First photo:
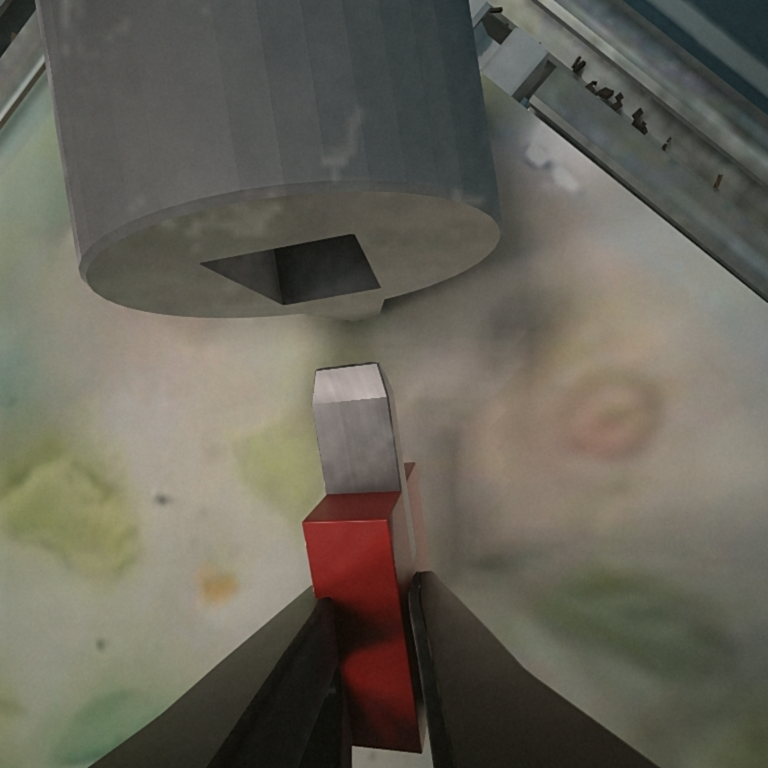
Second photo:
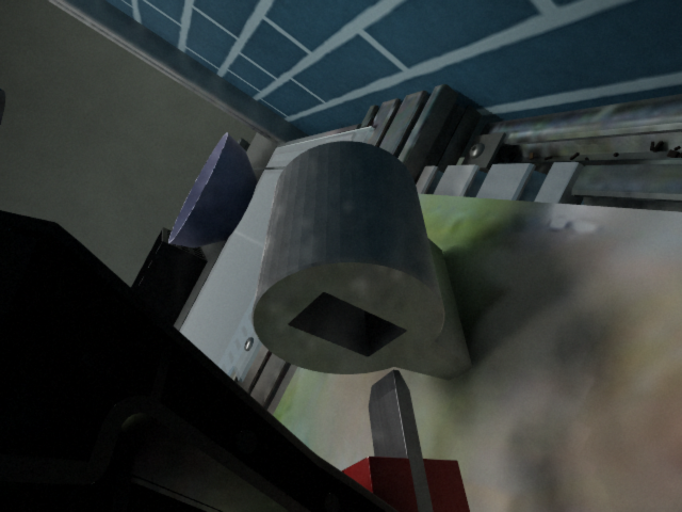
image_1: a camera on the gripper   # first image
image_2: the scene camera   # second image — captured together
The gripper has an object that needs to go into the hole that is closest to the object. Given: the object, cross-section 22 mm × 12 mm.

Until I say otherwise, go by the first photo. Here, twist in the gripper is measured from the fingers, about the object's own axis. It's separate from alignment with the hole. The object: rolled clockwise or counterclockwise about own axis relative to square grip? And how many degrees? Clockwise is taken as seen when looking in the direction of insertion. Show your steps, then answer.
Across its leading end, its midline runs from (314, 369) to (381, 360)
Square in the fingers, that would run from (312, 370) to (382, 360)
So it's rolled about 13° counterclockwise
Final answer: 13° counterclockwise
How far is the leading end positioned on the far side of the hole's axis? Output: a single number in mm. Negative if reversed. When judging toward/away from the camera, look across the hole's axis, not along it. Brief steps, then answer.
The first photo: leading end at (347, 365), hole at (309, 278)
The second photo: leading end at (384, 377), hole at (348, 327)
Let g be the gap along the axis, d the offset away from the first photo's camera, and s the offset to the right in the first photo
s ≈ 3.2 mm
In the first photo it looks 12.9 mm out along the axis: 0.97 g + 0.25 d - 0.01 s = 12.9
In the second photo it looks 8.5 mm across the axis (right is positive): 0.65 d + 0.76 s = 8.5
Solving: g = 10.9 mm, d = 9.3 mm
Final answer: 9.3
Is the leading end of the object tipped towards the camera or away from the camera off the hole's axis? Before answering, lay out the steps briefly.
Leading end at (347, 365)
50 mm back along its center line: (393, 668)
If it were straight, that would be at (399, 697)
The difference has a component of 26.8 px away from the camera
At about 4.47 px/mm, that's 26.8 / 4.47 = 6.0 mm
Its tail end leans asin(6.0 / 50) = 7° that way, so its leading end points towards the camera
Final answer: towards
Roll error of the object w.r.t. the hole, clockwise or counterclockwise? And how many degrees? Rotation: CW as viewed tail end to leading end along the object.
9° counterclockwise
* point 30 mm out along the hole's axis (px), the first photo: (347, 514)
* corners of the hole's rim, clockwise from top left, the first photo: (197, 263), (354, 233), (381, 288), (283, 305)
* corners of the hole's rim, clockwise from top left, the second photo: (287, 324), (323, 291), (407, 330), (368, 357)
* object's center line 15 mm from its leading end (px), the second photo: (395, 445)
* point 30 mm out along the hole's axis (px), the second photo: (350, 455)
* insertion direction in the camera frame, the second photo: [-0.01, -0.71, 0.70]
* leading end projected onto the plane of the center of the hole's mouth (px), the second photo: (381, 338)
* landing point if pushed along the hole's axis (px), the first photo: (335, 291)
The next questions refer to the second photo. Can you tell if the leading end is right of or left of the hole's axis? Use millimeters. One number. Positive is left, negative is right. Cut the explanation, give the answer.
-8.2
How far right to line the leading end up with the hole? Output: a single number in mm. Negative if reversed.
-8.2
